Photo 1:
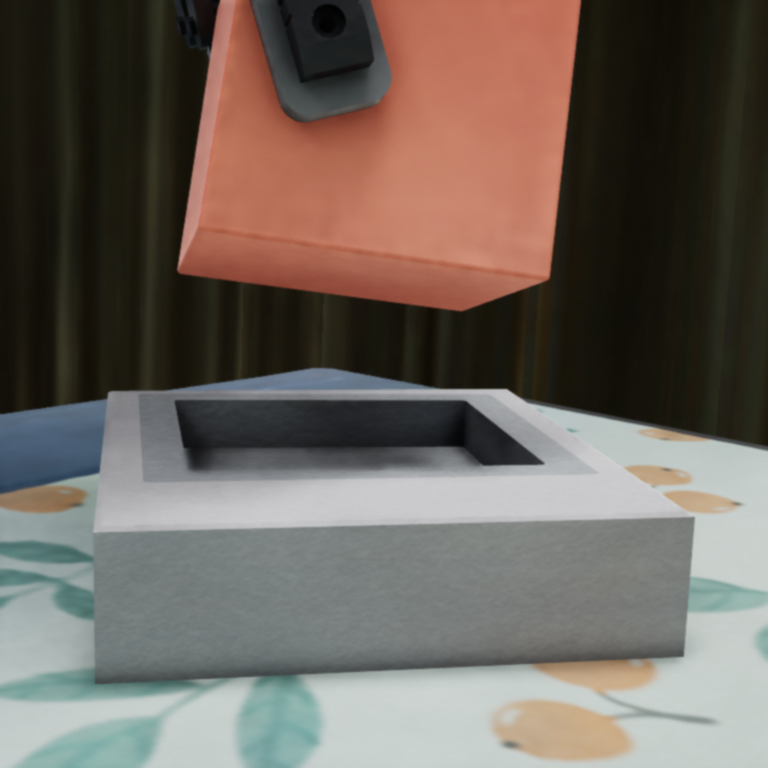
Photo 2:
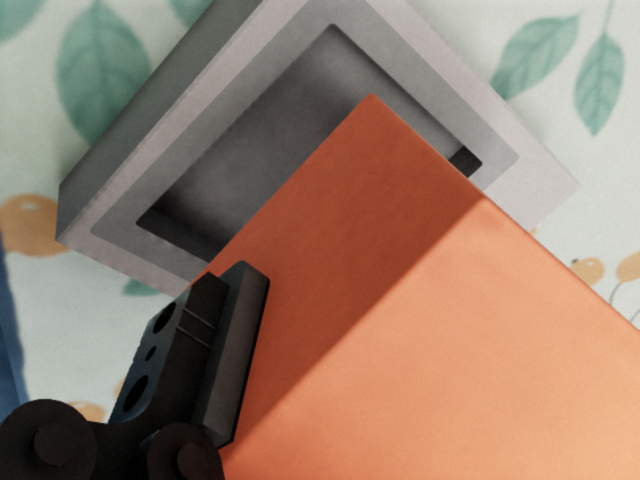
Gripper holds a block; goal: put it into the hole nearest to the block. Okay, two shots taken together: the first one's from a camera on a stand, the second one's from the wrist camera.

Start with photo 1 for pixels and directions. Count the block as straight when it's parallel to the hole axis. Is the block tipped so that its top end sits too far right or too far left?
right

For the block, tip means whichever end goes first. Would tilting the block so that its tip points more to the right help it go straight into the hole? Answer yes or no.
yes

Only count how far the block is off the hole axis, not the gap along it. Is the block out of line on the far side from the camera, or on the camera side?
On the camera side, 4 mm.

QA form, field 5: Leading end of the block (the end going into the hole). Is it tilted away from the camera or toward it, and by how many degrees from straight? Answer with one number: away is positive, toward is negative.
-14.3°

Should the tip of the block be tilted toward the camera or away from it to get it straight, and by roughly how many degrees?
Away from the camera, 14.3°

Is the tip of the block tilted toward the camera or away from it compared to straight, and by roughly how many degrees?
Toward the camera, 14.3°
